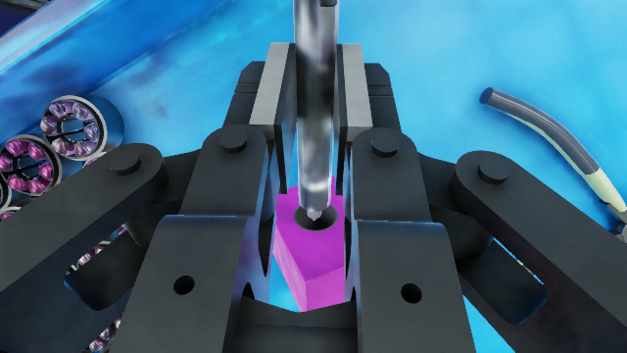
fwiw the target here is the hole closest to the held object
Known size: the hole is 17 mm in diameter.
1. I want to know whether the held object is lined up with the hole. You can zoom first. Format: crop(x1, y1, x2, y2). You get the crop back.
crop(250, 130, 410, 290)
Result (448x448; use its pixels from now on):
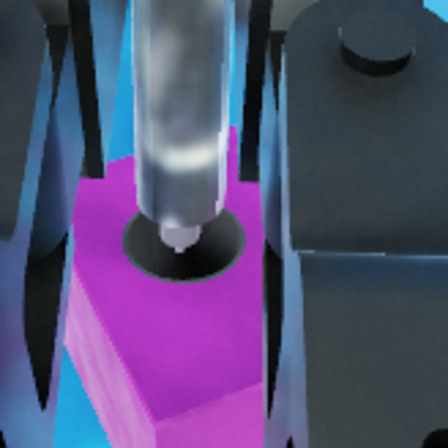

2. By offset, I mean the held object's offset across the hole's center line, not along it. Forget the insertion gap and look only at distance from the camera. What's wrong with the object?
Too close to the camera.

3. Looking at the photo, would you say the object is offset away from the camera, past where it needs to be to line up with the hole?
No

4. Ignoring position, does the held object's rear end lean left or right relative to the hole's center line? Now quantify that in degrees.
1° right
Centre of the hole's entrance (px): (183,237)
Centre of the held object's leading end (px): (179,251)
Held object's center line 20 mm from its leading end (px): (180,139)
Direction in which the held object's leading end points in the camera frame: [0.00, 0.78, 0.63]
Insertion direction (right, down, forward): [0.01, 0.79, 0.61]
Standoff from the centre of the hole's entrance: 5 mm
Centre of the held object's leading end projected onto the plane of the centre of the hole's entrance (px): (180,276)
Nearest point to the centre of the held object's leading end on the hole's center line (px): (183,213)
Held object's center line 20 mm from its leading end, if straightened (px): (178,137)
